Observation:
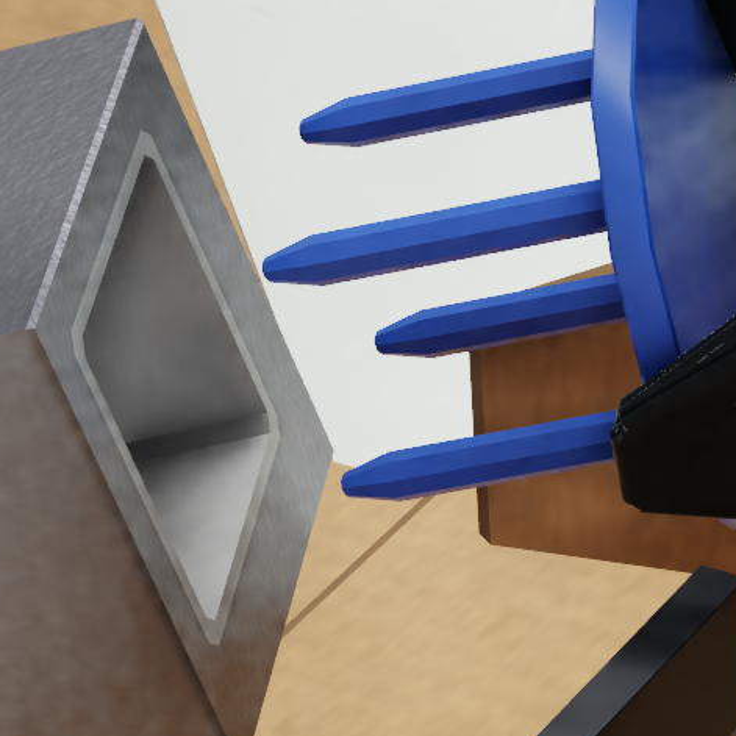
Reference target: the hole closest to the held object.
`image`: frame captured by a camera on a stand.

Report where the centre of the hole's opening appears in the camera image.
(179, 385)

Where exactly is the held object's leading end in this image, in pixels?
(322, 308)

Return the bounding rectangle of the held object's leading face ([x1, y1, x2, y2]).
[258, 112, 382, 506]

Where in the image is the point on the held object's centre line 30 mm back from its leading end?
(632, 248)

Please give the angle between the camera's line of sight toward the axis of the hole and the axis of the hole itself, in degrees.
69°

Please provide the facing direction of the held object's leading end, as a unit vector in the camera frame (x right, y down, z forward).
[-0.95, 0.18, 0.25]

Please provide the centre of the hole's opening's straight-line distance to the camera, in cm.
58.5 cm

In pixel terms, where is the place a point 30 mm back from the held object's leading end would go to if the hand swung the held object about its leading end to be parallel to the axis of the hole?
(625, 239)

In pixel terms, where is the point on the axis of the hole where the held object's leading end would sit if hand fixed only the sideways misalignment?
(341, 350)

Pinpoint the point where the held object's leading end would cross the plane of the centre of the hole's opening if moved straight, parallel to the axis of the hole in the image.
(160, 344)

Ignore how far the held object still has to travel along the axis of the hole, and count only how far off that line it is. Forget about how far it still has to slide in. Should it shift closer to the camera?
No

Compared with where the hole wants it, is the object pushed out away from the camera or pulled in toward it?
Pulled in

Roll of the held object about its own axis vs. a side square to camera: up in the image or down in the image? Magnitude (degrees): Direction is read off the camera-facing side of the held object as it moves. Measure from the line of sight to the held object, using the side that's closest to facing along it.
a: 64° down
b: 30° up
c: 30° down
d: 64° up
c

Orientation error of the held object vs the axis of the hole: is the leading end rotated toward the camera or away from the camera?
toward

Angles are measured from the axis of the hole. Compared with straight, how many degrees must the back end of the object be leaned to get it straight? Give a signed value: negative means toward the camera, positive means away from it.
-3°

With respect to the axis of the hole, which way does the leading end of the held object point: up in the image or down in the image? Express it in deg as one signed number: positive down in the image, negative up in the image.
-2

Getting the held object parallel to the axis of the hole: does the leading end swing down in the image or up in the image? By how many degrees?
down, 2°

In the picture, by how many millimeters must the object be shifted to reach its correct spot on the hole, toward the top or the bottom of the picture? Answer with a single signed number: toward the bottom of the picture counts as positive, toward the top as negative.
+4 mm

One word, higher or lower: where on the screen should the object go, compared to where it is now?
lower
